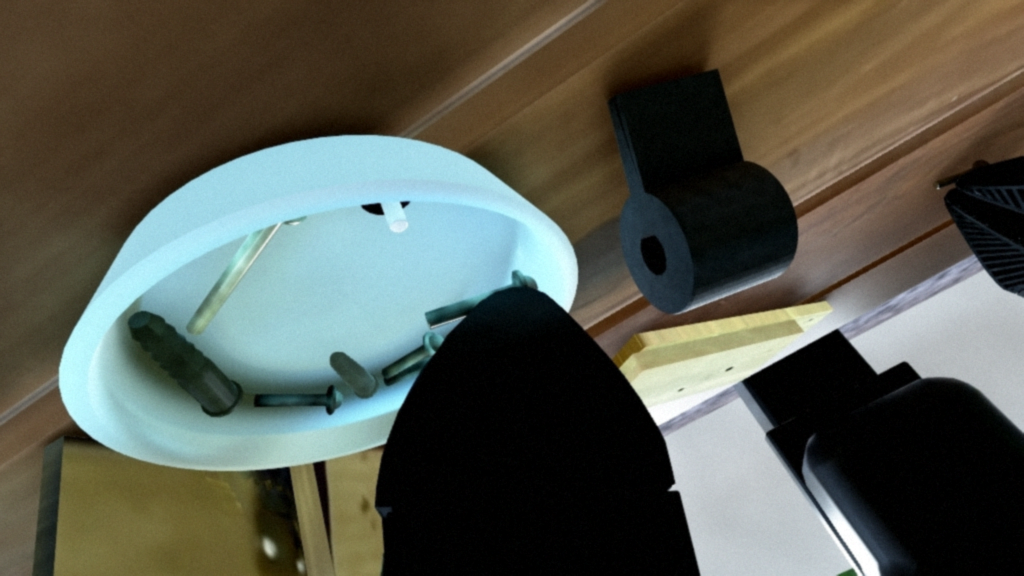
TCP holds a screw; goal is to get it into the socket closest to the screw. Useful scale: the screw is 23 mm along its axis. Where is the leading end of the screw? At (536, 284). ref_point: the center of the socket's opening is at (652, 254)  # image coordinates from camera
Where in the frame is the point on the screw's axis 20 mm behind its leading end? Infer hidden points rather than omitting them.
(441, 316)
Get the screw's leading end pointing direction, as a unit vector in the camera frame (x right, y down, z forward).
[0.92, -0.31, 0.24]
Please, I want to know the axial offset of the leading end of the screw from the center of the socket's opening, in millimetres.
26.5 mm
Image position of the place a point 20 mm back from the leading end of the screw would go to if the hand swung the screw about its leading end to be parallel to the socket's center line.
(440, 316)
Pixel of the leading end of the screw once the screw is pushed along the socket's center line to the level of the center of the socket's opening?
(651, 246)
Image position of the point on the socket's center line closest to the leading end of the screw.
(538, 293)
